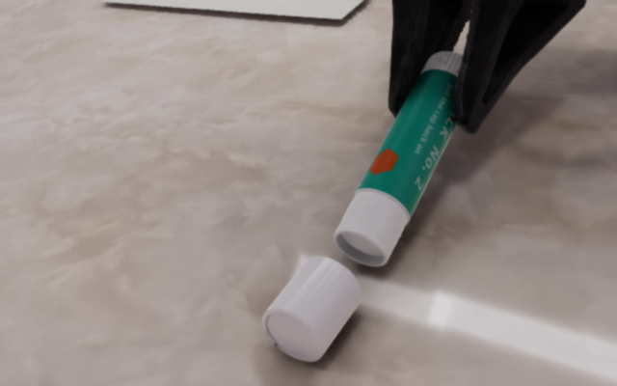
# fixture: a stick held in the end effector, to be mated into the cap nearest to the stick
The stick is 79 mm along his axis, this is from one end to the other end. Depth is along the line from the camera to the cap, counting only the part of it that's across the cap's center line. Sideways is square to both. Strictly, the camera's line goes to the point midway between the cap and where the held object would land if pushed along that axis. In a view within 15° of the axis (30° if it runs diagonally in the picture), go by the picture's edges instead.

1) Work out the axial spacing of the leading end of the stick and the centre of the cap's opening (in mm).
15.7
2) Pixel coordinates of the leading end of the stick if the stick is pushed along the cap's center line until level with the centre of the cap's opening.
[333, 283]
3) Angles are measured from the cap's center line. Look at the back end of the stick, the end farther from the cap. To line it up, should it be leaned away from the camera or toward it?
Away
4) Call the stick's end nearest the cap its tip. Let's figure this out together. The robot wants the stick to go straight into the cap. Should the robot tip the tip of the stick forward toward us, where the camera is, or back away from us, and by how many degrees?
Forward toward us, 13.1 degrees.
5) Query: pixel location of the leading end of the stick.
[359, 249]
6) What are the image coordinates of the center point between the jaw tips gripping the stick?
[430, 117]
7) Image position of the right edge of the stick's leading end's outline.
[385, 264]
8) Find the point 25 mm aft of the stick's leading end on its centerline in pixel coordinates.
[392, 186]
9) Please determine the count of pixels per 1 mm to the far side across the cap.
2.1
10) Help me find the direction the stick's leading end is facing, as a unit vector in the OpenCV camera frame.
[-0.45, 0.76, -0.47]
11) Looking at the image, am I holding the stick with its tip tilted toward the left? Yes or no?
No
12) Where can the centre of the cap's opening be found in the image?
[332, 282]
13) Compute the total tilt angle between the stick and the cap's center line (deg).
15.5
